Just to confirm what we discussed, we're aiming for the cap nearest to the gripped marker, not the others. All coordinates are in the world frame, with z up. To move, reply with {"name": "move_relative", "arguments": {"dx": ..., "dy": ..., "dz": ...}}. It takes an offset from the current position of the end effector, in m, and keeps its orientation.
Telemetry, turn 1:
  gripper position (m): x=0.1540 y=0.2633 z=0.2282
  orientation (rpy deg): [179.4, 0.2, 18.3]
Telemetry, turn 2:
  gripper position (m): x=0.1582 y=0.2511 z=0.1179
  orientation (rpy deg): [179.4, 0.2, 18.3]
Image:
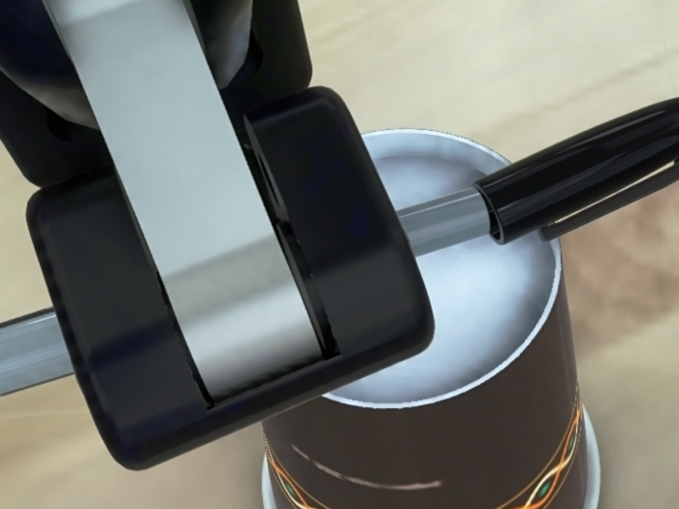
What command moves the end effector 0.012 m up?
{"name": "move_relative", "arguments": {"dx": 0.0000, "dy": 0.0000, "dz": 0.0120}}
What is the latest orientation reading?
[179.4, 0.2, 18.3]
